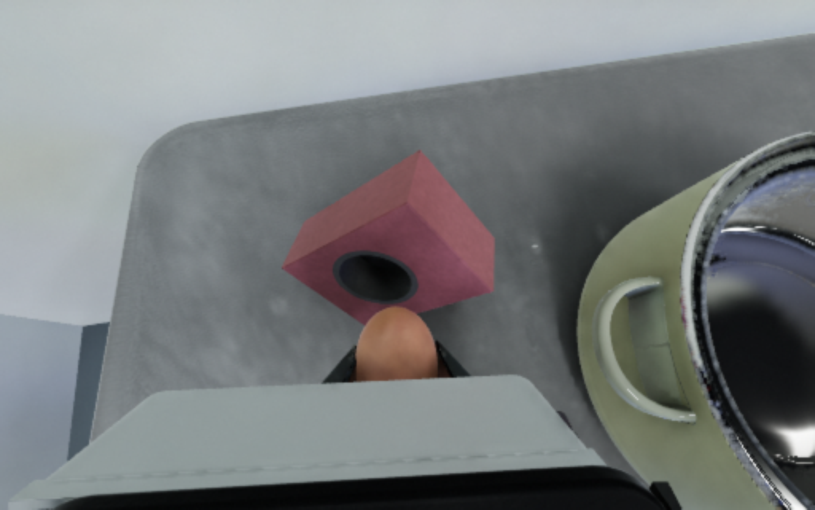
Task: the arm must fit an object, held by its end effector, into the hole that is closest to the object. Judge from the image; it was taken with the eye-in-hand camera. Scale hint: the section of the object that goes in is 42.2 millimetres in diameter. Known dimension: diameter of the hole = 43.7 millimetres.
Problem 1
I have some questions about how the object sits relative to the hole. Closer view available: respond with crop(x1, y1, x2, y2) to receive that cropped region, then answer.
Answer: crop(270, 200, 500, 430)
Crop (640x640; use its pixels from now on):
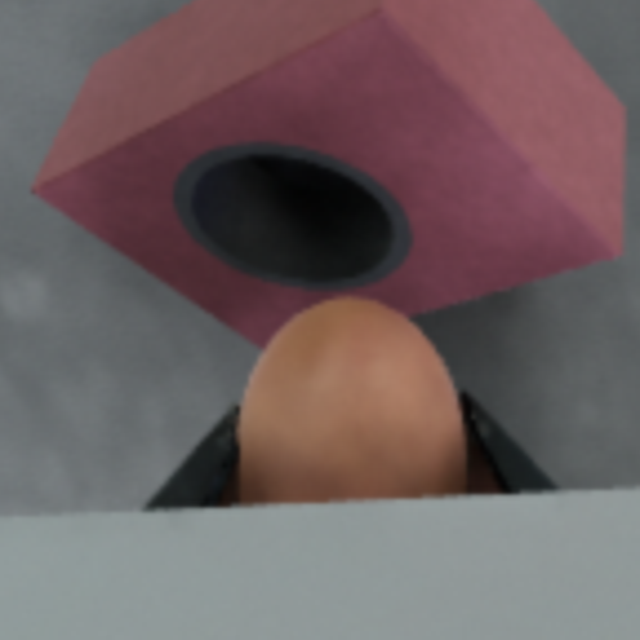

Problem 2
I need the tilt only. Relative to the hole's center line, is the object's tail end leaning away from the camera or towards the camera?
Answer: away

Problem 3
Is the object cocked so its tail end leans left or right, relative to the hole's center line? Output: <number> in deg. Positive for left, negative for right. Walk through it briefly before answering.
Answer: Leading end at (346, 302)
30 mm back along its center line: (351, 456)
If it were straight, that would be at (315, 443)
The difference has a component of 40.1 px right
At about 5.49 px/mm, that's 40.1 / 5.49 = 7.3 mm
Its tail end leans asin(7.3 / 30) = 14° that way, so its leading end points left
Final answer: -14

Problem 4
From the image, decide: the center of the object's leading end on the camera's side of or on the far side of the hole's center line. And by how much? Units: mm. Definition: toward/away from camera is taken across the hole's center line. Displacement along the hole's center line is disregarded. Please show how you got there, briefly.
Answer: Leading end at (346, 302), hole at (291, 222)
Gap along the axis ≈ 17.6 mm
Pushed straight in, it lands at (362, 231)
Its miss has a component of 8.0 px towards the camera
Scale that way ≈ 2.71 px/mm
Offset = 8.0 / 2.71 = 3.0 mm
Final answer: camera's side, 3.0 mm
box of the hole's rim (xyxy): [191, 155, 394, 281]
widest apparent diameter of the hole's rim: 208 px
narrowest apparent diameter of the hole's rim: 118 px
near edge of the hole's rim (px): (304, 160)
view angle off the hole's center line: 55°
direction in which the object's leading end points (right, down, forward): [-0.05, -0.89, 0.46]
